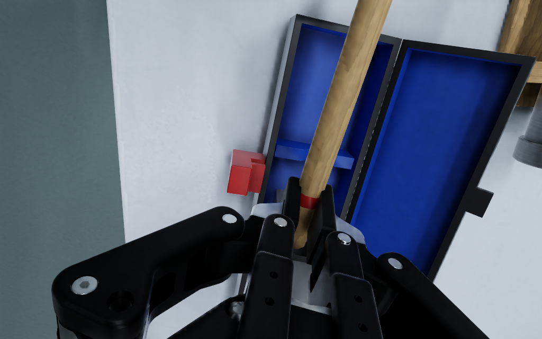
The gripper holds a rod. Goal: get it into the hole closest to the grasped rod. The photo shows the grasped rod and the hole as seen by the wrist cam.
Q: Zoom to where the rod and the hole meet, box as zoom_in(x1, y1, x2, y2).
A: zoom_in(240, 170, 340, 270)
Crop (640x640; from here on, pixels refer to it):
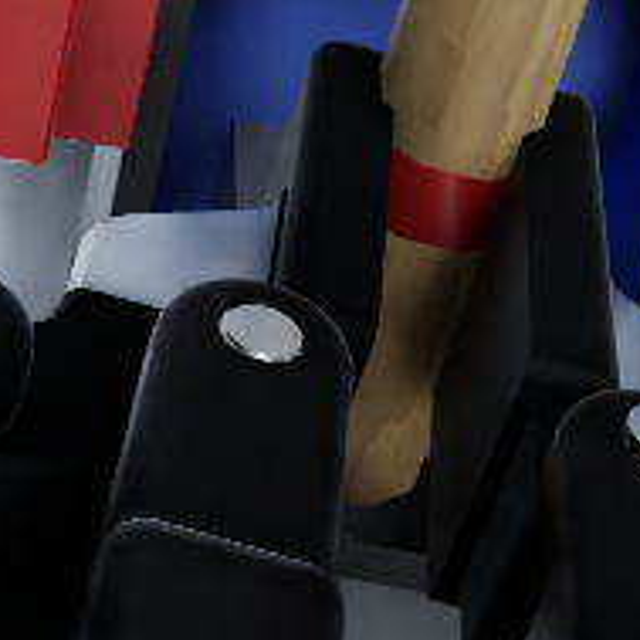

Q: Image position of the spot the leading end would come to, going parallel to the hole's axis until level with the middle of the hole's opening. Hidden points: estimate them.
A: (331, 475)

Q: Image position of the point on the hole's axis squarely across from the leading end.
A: (396, 483)

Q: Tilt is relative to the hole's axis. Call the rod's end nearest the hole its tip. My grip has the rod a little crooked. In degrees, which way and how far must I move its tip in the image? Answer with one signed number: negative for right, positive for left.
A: -3°

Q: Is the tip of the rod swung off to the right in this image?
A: No.

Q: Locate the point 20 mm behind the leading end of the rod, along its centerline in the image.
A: (409, 244)

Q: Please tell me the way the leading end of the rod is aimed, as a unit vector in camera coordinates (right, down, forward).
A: [-0.27, 0.91, 0.32]

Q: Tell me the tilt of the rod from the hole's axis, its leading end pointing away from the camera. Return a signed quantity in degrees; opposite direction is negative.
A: -1

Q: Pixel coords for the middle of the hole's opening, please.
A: (392, 496)

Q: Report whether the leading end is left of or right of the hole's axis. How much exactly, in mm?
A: 5 mm left

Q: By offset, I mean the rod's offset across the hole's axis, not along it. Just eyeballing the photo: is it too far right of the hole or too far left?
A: It's too far left.

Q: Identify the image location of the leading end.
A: (334, 463)

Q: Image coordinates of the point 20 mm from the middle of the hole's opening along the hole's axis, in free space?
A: (456, 276)
